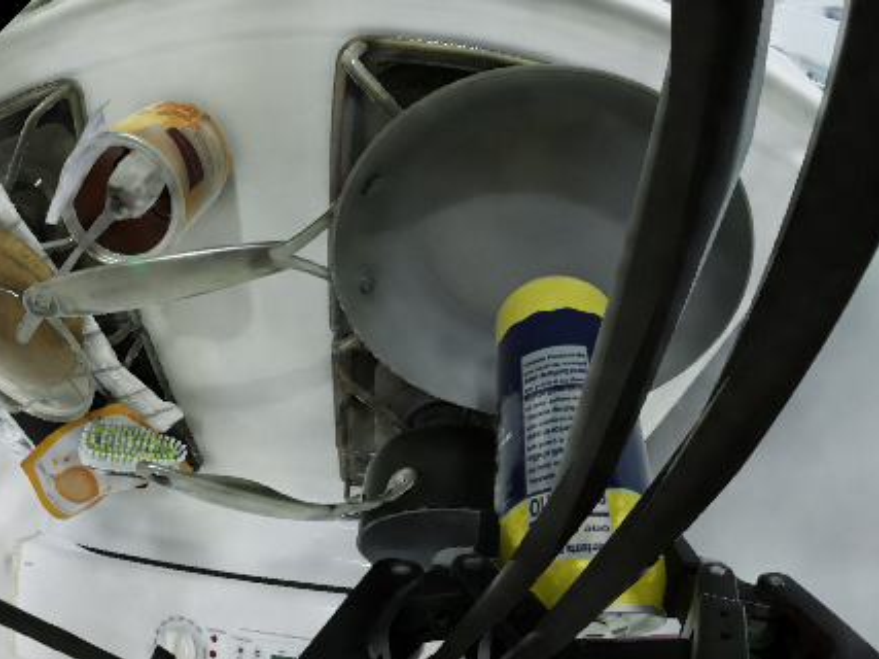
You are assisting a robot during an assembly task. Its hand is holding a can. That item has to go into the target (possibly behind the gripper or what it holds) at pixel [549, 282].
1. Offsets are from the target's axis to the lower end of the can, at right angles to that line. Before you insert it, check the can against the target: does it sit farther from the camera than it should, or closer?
Farther
